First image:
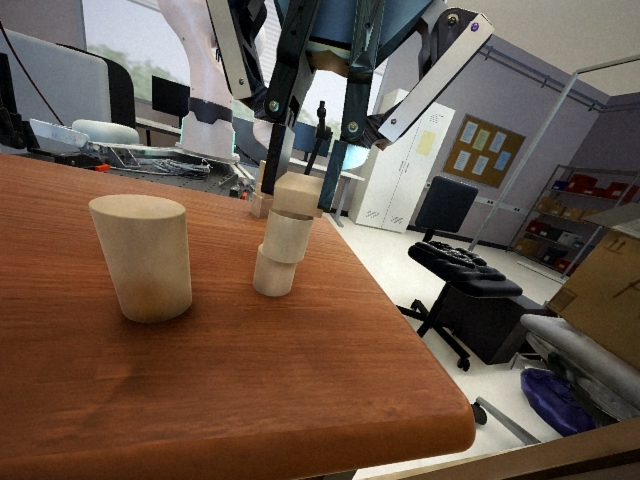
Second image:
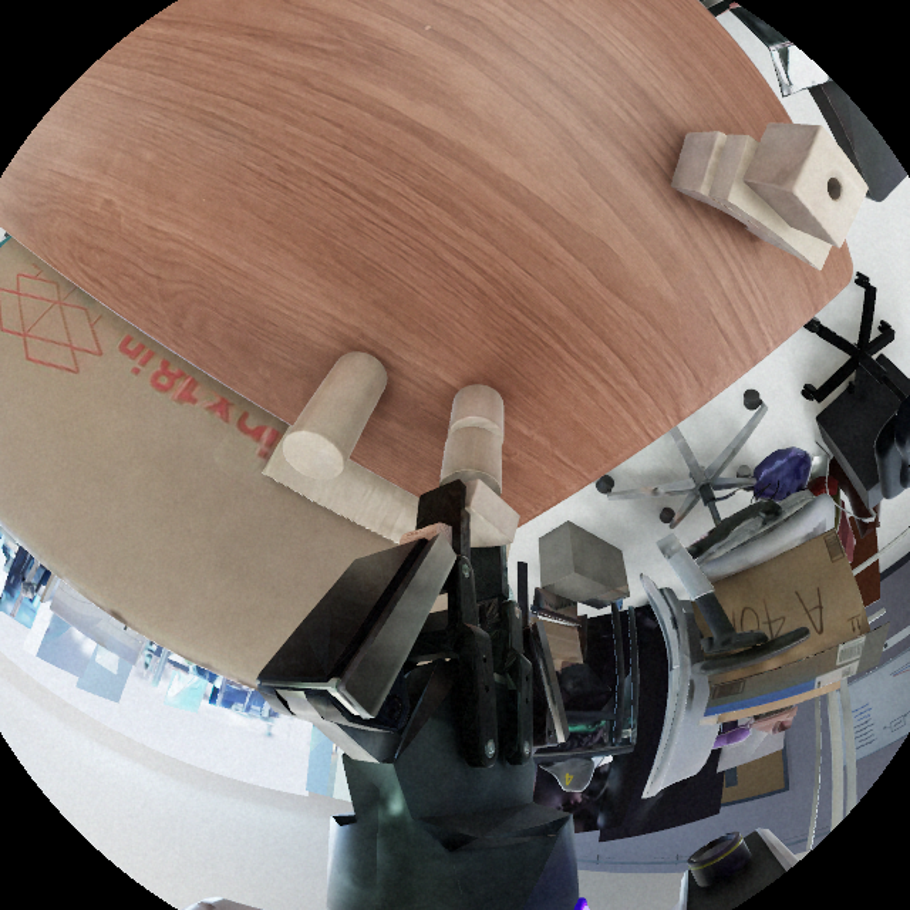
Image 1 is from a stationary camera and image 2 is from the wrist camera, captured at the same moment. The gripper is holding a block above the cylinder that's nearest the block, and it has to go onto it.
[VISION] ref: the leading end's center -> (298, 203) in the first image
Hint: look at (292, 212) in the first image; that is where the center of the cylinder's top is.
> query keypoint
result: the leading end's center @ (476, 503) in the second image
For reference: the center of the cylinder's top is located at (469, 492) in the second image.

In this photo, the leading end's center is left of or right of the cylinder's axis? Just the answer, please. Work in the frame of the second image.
Right

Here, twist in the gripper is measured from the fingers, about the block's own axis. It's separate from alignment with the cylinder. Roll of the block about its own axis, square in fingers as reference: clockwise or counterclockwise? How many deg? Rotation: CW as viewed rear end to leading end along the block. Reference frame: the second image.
10 deg counterclockwise
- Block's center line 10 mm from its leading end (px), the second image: (470, 522)
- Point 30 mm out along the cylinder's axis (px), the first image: (302, 164)
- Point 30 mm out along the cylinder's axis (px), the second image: (465, 547)
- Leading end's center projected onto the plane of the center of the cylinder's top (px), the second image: (476, 493)
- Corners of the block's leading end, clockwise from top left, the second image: (432, 491), (479, 477), (521, 515), (473, 525)

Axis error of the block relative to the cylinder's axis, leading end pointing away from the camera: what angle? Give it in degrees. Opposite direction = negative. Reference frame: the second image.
-7

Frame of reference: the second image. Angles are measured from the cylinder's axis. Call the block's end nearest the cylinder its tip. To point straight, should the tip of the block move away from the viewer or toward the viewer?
away
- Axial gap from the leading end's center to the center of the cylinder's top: 0.62 cm
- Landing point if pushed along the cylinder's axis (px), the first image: (296, 212)
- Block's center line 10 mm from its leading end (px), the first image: (301, 188)

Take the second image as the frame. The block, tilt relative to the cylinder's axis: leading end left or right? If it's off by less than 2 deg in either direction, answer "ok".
Right

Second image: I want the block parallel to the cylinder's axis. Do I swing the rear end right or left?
Right
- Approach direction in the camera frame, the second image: [0.08, -0.69, 0.72]
